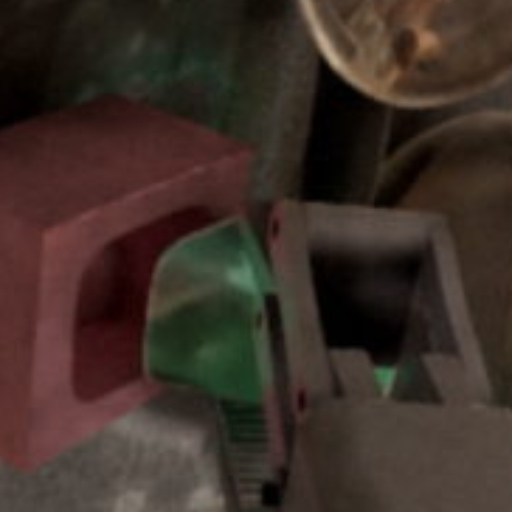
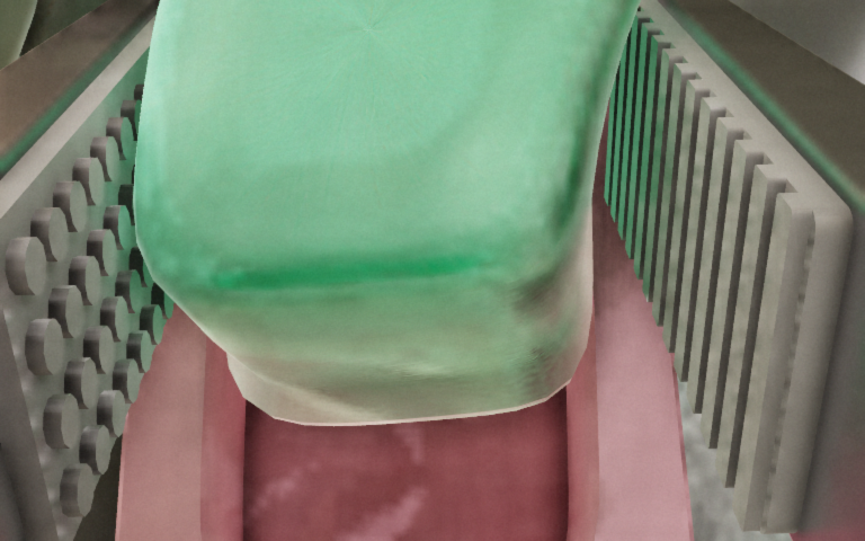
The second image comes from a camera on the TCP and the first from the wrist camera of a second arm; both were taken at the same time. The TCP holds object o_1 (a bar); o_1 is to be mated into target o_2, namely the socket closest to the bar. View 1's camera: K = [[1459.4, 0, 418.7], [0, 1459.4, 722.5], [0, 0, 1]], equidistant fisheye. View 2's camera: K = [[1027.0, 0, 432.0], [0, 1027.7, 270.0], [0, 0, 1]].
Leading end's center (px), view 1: x=209, y=295
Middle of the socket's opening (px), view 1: x=143, y=304
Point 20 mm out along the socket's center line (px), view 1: x=210, y=335
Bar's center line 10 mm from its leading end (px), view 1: x=241, y=311
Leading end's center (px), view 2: x=410, y=214
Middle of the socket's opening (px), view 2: x=402, y=386
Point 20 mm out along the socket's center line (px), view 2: x=396, y=340
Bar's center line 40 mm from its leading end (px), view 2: x=402, y=38
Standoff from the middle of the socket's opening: 6.4 mm
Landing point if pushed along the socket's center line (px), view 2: x=411, y=234
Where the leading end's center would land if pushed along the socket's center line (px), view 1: x=188, y=285
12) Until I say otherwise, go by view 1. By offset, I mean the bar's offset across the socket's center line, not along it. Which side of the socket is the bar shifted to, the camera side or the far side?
The far side, 16.0 mm.
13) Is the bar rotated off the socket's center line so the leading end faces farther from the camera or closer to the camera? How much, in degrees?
Farther, 2°
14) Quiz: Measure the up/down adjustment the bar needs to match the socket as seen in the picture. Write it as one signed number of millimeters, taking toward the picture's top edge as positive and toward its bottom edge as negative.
-8.6 mm
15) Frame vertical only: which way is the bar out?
Toward the top
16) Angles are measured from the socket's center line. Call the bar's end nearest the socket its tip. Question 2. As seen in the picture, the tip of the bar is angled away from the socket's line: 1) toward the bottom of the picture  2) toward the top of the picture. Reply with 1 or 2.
2
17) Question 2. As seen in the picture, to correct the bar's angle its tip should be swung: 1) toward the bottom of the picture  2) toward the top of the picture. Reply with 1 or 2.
1
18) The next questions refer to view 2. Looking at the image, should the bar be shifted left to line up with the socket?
Yes
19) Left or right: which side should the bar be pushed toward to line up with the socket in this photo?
left
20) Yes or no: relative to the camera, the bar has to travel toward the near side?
Yes
